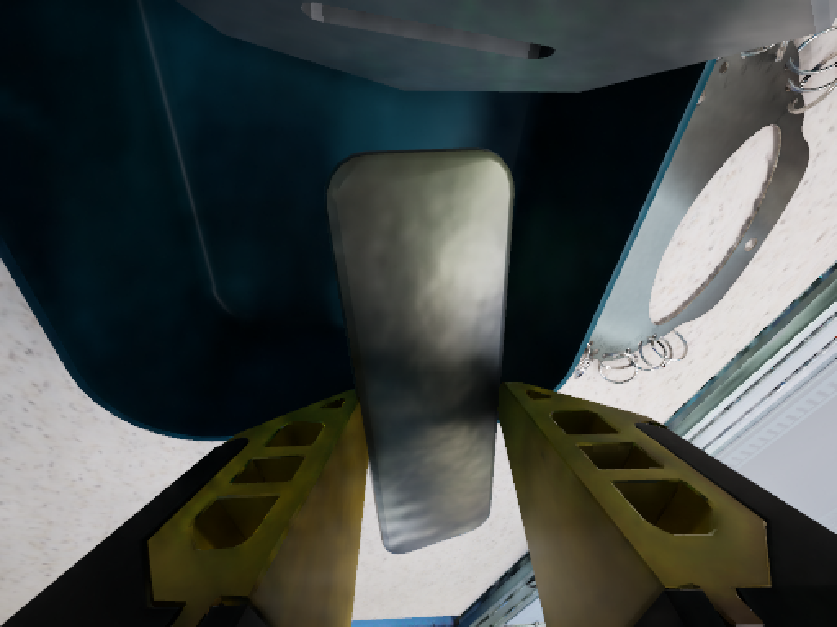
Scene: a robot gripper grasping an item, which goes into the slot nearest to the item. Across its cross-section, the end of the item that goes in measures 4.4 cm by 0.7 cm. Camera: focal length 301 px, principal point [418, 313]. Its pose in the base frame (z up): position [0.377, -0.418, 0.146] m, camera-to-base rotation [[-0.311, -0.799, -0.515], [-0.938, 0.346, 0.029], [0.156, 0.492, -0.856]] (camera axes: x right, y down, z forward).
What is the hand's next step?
Tilt the item's tail end 9.0° to the left and 4.5° away from the viewer, pivoting on its leading end. Twist it 8.3° anticlockwise, as seen from its tail end. Then slide it straight in.
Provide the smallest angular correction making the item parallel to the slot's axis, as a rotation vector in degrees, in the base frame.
[-2, -5, -8]
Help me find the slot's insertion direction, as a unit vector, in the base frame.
[0.91, -0.41, 0.00]
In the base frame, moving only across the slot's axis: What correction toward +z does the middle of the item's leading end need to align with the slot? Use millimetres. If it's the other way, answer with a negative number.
-0.2
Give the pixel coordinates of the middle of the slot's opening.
[434, 34]
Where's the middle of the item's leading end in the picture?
[421, 149]
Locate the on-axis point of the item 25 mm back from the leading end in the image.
[426, 264]
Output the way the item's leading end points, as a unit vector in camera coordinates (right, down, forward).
[-0.05, -0.91, -0.41]
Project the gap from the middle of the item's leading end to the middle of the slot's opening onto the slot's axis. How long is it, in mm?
18.7 mm
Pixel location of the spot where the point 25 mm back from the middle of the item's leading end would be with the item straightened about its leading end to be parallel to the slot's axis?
[410, 261]
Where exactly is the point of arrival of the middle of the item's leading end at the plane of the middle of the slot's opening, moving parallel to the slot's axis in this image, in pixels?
[433, 33]
